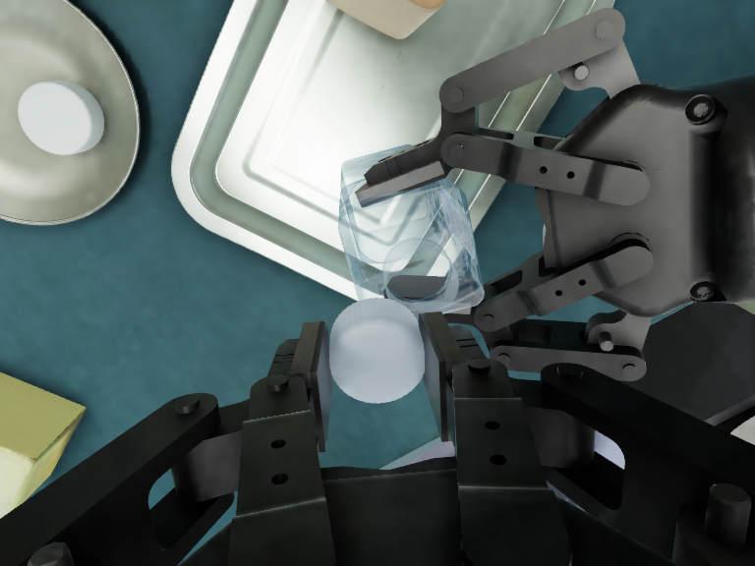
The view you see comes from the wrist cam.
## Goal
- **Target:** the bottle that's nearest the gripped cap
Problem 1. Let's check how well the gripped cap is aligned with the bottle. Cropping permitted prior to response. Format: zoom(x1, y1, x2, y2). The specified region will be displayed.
zoom(220, 110, 570, 460)
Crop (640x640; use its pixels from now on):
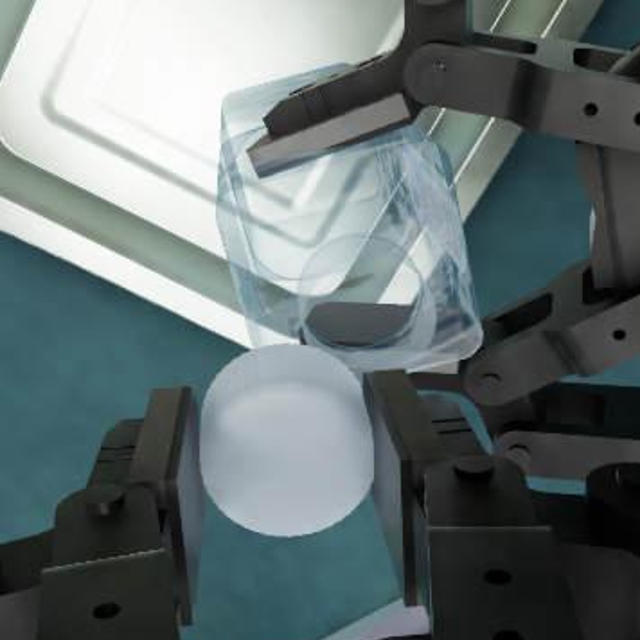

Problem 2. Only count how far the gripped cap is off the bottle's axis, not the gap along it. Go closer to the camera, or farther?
Closer.

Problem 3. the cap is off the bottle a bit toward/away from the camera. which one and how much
away, 11.4 mm

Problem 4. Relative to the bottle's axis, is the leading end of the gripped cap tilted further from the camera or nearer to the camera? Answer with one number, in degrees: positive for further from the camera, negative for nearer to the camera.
-1

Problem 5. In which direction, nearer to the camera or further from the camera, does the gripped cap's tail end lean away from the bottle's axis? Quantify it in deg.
1 degree further

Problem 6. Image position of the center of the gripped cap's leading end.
(284, 418)

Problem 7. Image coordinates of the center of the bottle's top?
(357, 289)

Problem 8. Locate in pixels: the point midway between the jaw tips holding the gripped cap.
(284, 447)

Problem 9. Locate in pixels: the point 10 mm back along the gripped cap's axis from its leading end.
(287, 447)

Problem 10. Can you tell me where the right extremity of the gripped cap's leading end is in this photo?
(366, 400)

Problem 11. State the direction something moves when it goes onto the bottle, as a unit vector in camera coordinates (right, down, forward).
[-0.06, -0.36, 0.93]

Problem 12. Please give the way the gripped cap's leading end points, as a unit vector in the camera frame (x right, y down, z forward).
[-0.05, -0.37, 0.93]

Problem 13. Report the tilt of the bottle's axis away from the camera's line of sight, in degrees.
21

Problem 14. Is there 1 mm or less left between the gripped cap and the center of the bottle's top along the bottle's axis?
No

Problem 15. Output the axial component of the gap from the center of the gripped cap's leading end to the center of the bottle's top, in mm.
24.3

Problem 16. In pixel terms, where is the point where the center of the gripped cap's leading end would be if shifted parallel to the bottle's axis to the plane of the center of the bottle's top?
(278, 363)

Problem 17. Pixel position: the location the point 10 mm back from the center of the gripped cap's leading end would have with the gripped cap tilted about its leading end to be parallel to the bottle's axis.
(287, 446)
